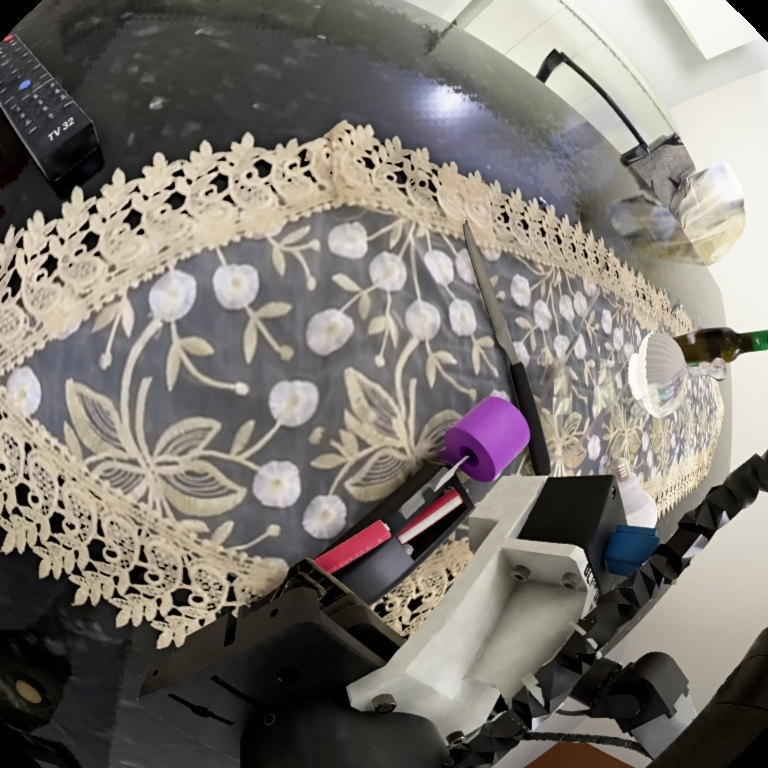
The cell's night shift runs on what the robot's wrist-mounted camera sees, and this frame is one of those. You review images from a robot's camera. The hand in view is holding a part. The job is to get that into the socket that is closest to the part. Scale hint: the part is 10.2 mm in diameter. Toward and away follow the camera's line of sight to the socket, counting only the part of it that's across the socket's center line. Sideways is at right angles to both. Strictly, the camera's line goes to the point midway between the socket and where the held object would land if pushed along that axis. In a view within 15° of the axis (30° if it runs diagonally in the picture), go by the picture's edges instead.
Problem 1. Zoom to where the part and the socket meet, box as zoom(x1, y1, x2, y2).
zoom(330, 390, 530, 590)
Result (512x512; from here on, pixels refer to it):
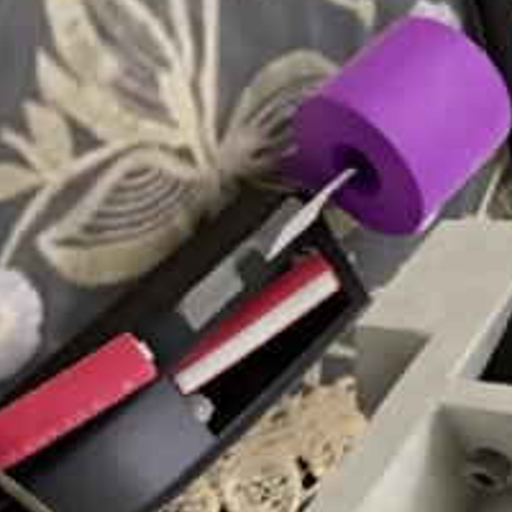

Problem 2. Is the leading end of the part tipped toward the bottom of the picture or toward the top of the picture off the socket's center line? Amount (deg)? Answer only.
6 degrees down

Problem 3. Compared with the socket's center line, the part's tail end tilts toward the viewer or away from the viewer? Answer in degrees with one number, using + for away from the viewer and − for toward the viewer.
12

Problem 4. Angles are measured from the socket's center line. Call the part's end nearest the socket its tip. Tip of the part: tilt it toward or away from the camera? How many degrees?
Away, 12°

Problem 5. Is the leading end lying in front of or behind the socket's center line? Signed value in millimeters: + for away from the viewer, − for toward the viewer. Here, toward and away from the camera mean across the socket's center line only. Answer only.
-1.7

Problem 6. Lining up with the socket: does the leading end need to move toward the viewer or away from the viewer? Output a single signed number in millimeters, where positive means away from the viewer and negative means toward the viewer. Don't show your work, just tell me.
1.7
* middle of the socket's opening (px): (355, 169)
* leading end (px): (147, 349)
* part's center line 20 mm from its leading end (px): (62, 404)
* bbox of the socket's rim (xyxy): [329, 142, 381, 196]
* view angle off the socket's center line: 62 degrees
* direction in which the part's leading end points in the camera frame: [0.83, -0.52, 0.19]
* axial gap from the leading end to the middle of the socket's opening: 61.3 mm
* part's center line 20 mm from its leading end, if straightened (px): (68, 412)
